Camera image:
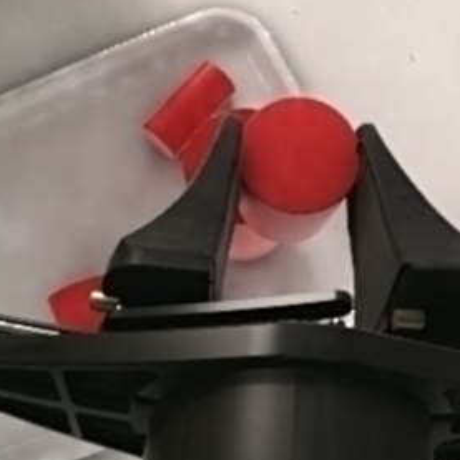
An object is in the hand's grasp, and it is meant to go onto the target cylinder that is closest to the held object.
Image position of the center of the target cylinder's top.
[244, 164]

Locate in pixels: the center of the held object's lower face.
[286, 195]

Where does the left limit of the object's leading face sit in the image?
[237, 187]

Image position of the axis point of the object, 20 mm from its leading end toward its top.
[291, 180]

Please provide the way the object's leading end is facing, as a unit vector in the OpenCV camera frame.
[-0.02, 0.42, 0.91]

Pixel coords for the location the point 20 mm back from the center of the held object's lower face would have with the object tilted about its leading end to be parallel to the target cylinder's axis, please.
[291, 180]

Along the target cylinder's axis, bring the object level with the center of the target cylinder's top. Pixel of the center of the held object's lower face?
[285, 198]

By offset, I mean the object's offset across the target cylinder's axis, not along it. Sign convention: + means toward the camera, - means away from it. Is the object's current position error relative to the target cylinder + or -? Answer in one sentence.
The error is +.

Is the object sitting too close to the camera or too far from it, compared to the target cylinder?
Too close

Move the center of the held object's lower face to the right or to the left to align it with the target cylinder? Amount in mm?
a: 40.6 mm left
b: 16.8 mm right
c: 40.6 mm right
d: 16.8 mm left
d

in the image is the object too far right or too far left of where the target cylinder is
too far right

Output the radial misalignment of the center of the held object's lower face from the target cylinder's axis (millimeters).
19.6

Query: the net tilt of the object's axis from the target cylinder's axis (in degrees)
0
